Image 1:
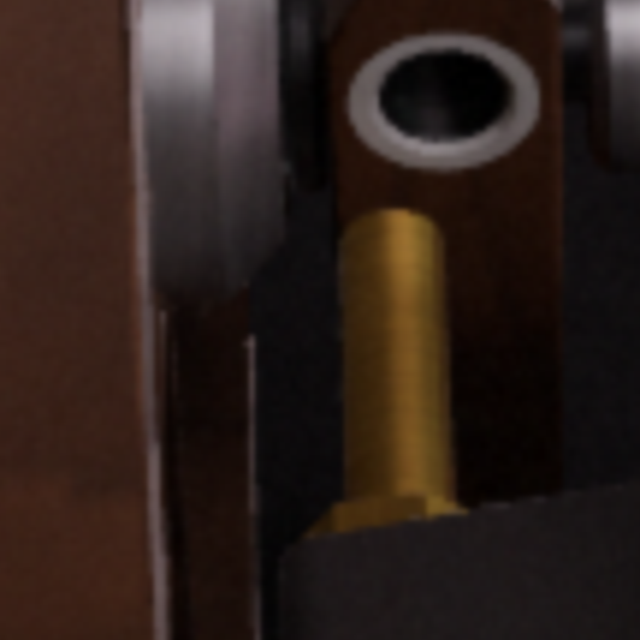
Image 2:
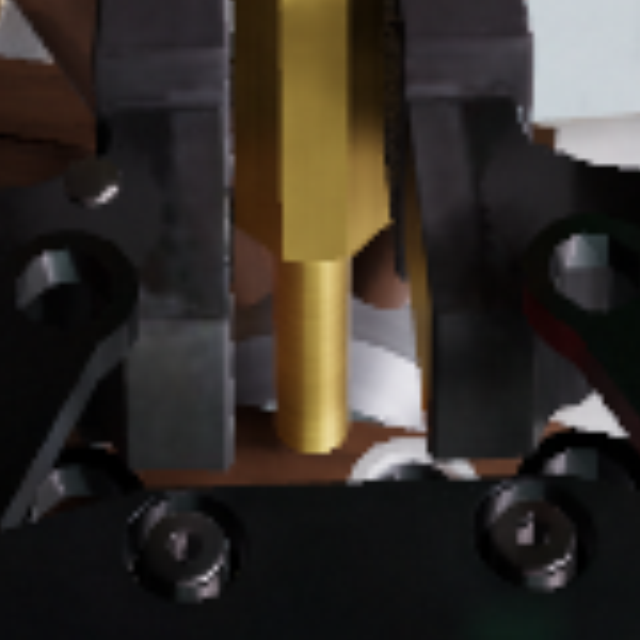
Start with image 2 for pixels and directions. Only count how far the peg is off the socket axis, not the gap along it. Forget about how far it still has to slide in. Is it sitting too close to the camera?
No

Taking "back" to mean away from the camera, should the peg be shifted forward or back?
forward

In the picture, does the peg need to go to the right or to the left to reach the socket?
It needs to go to the right.
